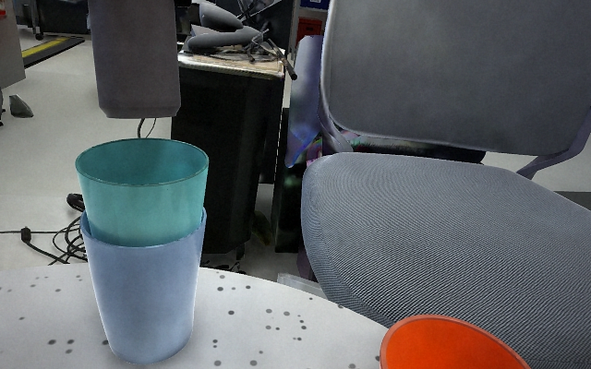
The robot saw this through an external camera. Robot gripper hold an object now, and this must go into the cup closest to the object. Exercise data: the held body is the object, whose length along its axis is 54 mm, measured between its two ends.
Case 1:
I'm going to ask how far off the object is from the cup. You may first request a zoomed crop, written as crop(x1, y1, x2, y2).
crop(0, 0, 250, 250)
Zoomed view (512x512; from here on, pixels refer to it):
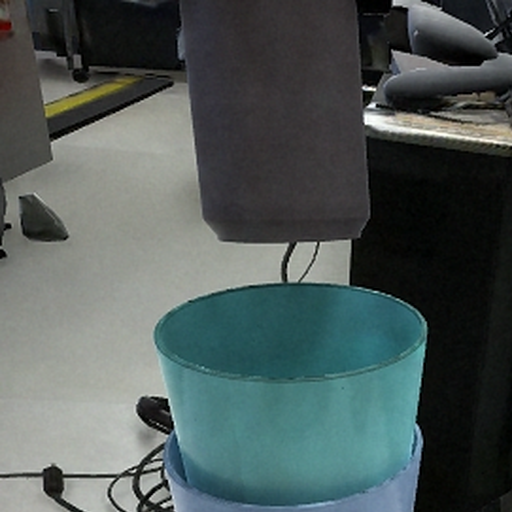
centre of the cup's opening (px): [297, 326]
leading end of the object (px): [291, 238]
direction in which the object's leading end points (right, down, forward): [0.00, 0.97, 0.23]
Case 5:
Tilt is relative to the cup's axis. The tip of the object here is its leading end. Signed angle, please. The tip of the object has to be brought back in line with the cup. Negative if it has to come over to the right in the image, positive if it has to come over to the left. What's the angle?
2°
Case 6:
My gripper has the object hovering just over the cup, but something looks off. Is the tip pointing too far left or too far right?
Too far right.
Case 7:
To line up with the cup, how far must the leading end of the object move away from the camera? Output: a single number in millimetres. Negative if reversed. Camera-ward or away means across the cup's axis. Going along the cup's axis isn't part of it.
0
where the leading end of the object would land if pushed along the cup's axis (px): [295, 327]
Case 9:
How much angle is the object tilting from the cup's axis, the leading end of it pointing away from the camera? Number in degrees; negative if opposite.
-14
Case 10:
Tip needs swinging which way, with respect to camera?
Away from the camera.
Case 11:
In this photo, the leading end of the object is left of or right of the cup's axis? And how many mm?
0 mm
